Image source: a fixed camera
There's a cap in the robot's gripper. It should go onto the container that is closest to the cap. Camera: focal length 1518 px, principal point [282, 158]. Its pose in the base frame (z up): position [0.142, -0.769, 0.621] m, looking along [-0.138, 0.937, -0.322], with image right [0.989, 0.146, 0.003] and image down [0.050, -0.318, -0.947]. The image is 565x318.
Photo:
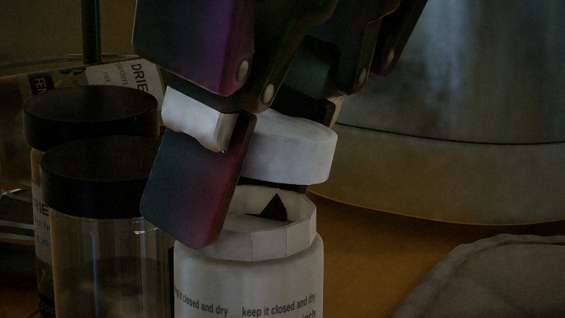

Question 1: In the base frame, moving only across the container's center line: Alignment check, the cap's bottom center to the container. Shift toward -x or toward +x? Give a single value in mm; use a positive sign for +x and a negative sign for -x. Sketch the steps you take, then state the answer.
Move to the right ≈ -0.7 mm, along [0.99, 0.17, 0.00]
Move further from the camera ≈ 0.5 mm, along [-0.17, 0.99, 0.00]
x: -0.7 × 0.99 + 0.5 × -0.17 = -0.8 mm
Final answer: -0.8
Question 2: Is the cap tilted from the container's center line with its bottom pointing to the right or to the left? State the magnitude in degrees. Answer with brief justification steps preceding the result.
Bottom at [250, 161]
10 mm back along its center line: [258, 125]
If it were straight, that would be at [250, 125]
The difference has a component of 8.0 px to the right
At about 3.82 px/mm, that's 8.0 / 3.82 = 2.1 mm
Its upper end leans asin(2.1 / 10) = 12° that way, so its bottom points to the left
Final answer: 12° left
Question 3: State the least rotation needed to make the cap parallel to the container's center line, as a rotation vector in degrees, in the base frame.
[9, -11, 0]
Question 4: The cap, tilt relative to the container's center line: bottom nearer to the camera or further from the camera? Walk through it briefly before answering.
Bottom at [250, 161]
10 mm back along its center line: [258, 125]
If it were straight, that would be at [250, 125]
The difference has a component of 1.4 px further from the camera
At about 1.15 px/mm, that's 1.4 / 1.15 = 1.2 mm
Its upper end leans asin(1.2 / 10) = 7° that way, so its bottom points nearer to the camera
Final answer: nearer
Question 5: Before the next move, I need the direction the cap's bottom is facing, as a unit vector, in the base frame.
[-0.19, -0.15, -0.97]
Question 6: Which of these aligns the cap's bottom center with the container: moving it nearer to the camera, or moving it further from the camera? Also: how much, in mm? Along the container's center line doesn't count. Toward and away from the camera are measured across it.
0.5 mm further
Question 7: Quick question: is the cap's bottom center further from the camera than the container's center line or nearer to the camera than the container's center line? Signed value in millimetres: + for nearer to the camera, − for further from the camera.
0.5
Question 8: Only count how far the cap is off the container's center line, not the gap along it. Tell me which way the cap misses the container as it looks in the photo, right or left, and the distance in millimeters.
Right, 0.7 millimeters
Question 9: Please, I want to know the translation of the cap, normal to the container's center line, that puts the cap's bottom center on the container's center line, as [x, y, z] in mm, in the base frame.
[-0.7, 0.4, 0.0]
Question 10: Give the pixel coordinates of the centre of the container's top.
[248, 207]
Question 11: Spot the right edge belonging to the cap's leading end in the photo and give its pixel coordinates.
[328, 177]
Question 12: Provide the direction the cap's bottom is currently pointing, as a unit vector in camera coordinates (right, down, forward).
[-0.21, 0.96, 0.19]
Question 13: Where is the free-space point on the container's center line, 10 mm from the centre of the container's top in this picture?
[248, 172]
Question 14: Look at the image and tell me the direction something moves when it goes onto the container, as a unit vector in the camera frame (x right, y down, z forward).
[0.00, 0.95, 0.32]
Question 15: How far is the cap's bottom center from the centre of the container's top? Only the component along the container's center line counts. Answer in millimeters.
13.1 mm
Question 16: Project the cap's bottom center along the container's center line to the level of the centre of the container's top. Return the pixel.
[251, 208]
